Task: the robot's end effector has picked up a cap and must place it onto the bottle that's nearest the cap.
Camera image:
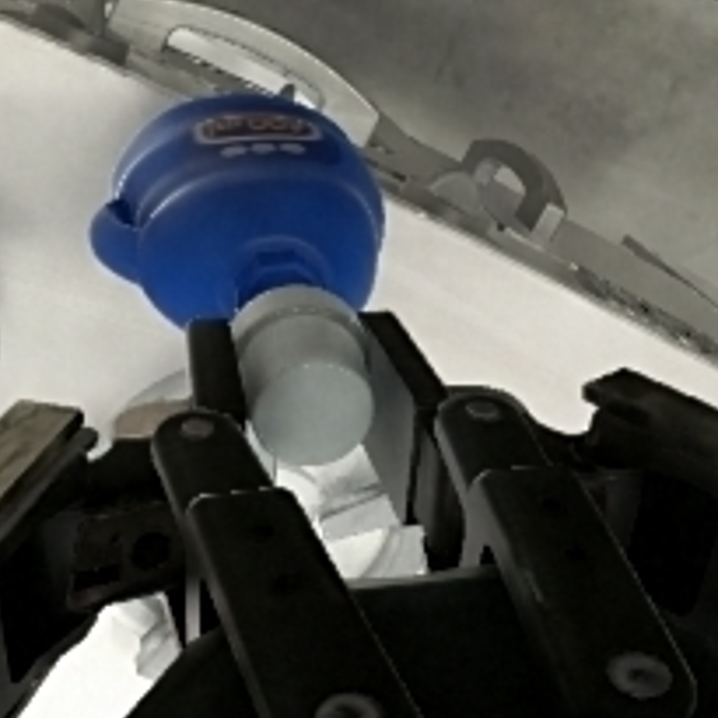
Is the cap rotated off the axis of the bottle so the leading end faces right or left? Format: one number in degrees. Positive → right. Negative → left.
0

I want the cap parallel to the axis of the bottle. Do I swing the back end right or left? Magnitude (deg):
0 degrees

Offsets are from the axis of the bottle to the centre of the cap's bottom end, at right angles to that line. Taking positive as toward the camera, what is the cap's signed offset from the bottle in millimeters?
+5.9 mm

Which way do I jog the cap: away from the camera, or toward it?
away
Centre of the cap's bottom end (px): (293, 350)
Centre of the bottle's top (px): (282, 306)
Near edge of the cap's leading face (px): (274, 287)
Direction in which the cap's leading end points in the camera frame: [-0.01, -0.34, 0.94]
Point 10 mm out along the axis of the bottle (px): (288, 325)
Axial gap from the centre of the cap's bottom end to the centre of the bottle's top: 33.3 mm
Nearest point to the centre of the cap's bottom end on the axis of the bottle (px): (304, 378)
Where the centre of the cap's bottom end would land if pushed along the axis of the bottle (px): (273, 281)
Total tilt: 0 degrees
